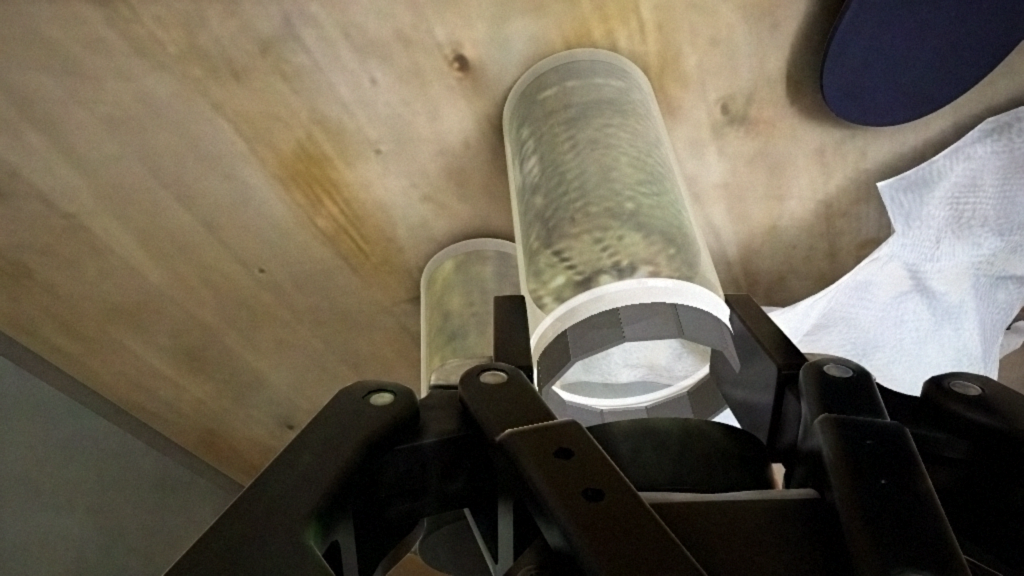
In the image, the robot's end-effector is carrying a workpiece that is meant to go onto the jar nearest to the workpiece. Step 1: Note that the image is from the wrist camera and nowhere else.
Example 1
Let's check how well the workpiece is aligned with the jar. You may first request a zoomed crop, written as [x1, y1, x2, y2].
[450, 196, 830, 576]
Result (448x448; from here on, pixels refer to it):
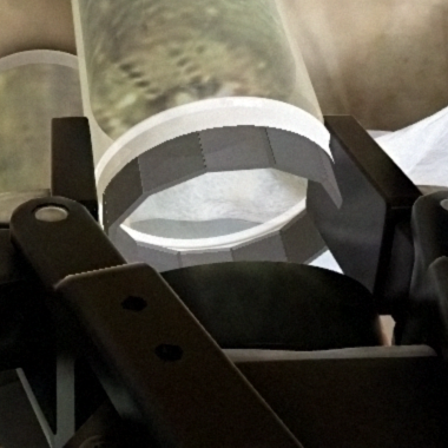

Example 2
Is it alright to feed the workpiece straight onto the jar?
Not yet. Tilt the workpiece's rear end 5° right and 5° towards the camera, pivoting on its leading end. Move the workpiece 3.8 mm right. Then guide it straight on.

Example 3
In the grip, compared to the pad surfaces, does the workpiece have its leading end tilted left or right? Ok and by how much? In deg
0°
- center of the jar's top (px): (225, 237)
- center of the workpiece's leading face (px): (223, 323)
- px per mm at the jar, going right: 5.5
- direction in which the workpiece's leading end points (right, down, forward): [-0.03, -0.82, 0.57]
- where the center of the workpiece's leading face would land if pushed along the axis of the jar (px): (204, 241)
